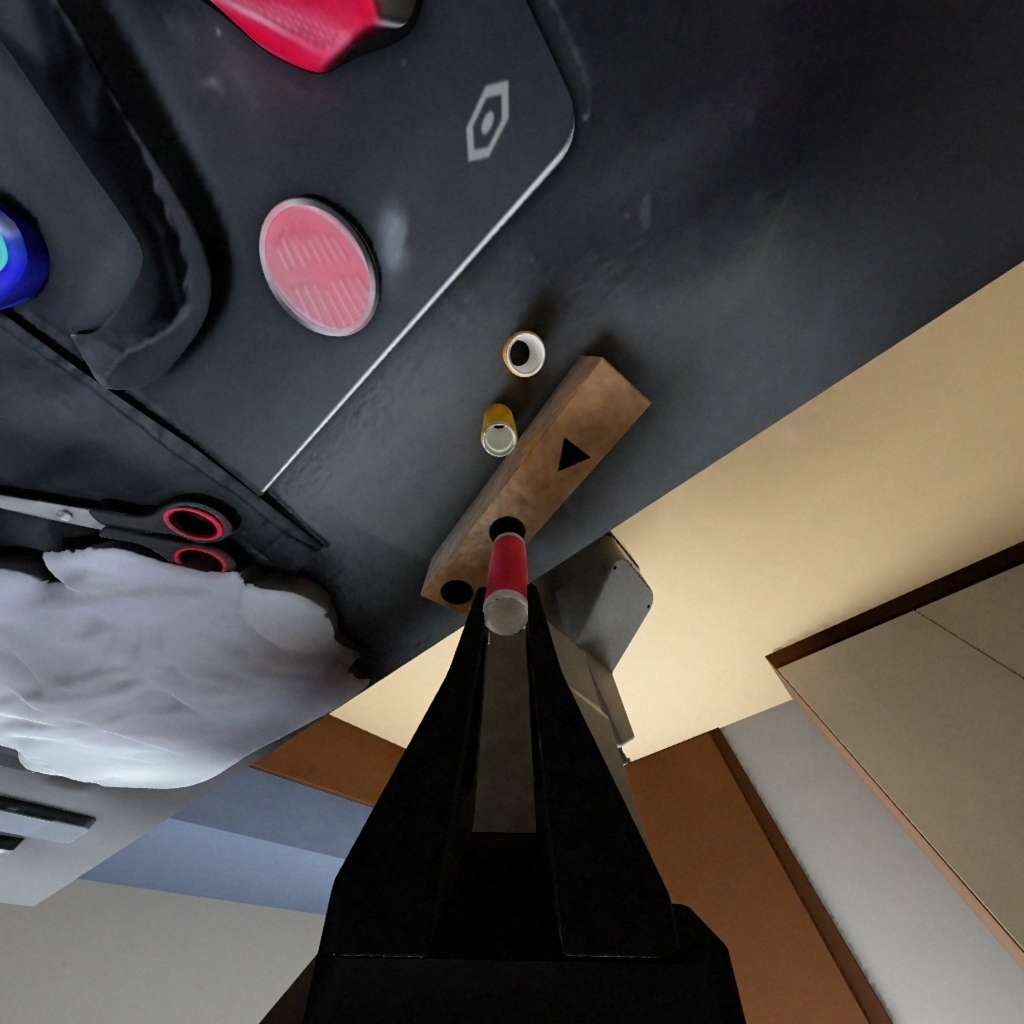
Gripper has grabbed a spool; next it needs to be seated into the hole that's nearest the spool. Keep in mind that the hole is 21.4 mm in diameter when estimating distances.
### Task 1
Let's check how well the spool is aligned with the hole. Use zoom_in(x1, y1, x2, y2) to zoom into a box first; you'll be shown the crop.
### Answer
zoom_in(390, 440, 620, 670)
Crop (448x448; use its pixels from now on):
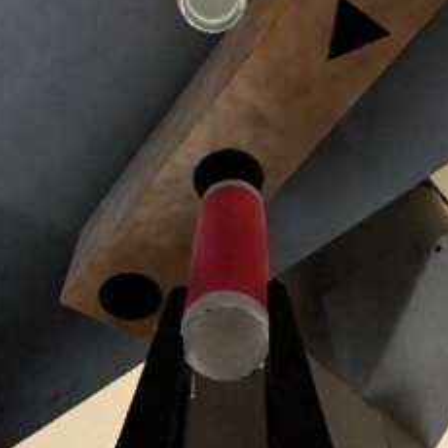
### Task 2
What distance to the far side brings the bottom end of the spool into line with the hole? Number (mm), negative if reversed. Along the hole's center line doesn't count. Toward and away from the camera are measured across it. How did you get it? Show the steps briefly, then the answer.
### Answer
Leading end at (232, 207), hole at (228, 179)
Gap along the axis ≈ 30.4 mm
Pushed straight in, it lands at (228, 151)
Its miss has a component of 27.7 px to the near side
Scale that way ≈ 2.66 px/mm
Offset = 27.7 / 2.66 = 10.4 mm
Final answer: 10.4
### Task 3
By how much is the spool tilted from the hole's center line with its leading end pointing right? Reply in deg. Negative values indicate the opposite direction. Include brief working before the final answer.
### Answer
Leading end at (232, 207)
50 mm back along its center line: (227, 319)
If it were straight, that would be at (241, 354)
The difference has a component of 12.1 px left
At about 5.16 px/mm, that's 12.1 / 5.16 = 2.3 mm
Its back end leans asin(2.3 / 50) = 3° that way, so its leading end points right
Final answer: 3
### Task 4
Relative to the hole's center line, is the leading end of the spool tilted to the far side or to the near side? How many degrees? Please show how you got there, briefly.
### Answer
Leading end at (232, 207)
50 mm back along its center line: (227, 319)
If it were straight, that would be at (241, 354)
The difference has a component of 32.7 px to the near side
At about 3.69 px/mm, that's 32.7 / 3.69 = 8.9 mm
Its back end leans asin(8.9 / 50) = 10° that way, so its leading end points to the far side
Final answer: Far side, 10°
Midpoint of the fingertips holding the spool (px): (228, 293)
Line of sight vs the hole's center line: 32°
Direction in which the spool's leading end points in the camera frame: [0.01, -0.32, 0.95]
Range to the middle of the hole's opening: 19.1 cm
